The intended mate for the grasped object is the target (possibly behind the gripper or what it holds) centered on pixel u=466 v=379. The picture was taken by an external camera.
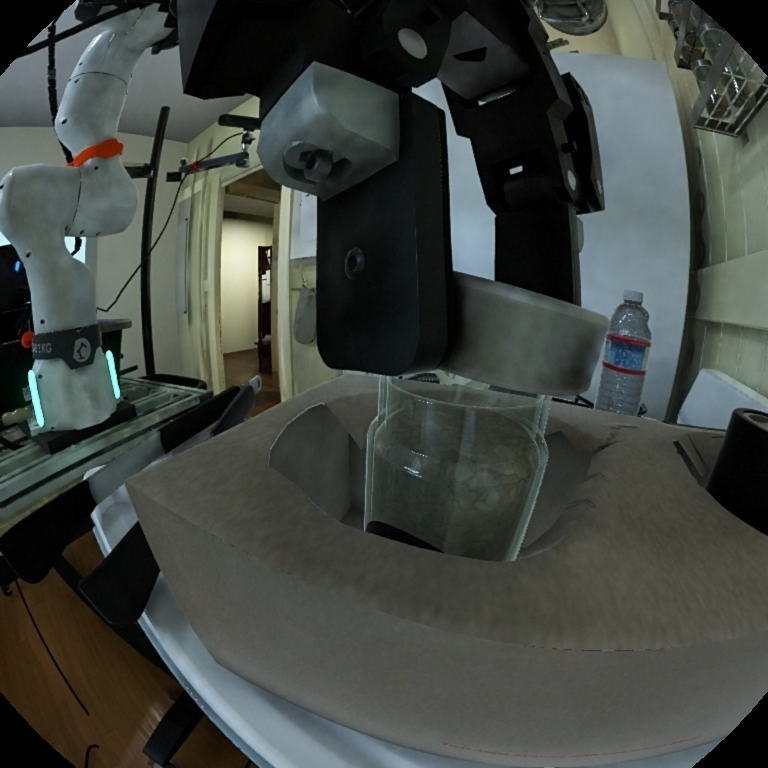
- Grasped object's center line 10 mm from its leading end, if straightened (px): [482, 294]
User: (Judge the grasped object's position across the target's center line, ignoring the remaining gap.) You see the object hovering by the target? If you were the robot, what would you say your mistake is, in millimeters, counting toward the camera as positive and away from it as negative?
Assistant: +9.4 mm
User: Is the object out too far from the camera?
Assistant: No
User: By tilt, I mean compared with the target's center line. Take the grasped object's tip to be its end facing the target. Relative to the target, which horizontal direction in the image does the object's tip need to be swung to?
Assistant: Right
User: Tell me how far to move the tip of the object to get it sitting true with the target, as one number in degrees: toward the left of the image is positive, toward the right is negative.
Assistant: -9°
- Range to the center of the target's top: 7.6 cm
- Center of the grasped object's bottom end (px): [477, 346]
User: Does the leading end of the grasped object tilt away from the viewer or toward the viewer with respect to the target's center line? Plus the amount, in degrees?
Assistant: Away, 3°
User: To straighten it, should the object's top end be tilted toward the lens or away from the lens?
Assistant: Away from the lens, 3 degrees.
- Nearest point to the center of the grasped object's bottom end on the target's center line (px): [470, 339]
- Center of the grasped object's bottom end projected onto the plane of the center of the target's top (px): [472, 392]
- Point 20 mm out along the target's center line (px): [475, 289]
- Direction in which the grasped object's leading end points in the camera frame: [-0.18, 0.91, 0.36]
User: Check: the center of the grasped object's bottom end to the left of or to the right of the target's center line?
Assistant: Right
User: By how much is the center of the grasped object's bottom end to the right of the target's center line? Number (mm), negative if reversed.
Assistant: +1.5
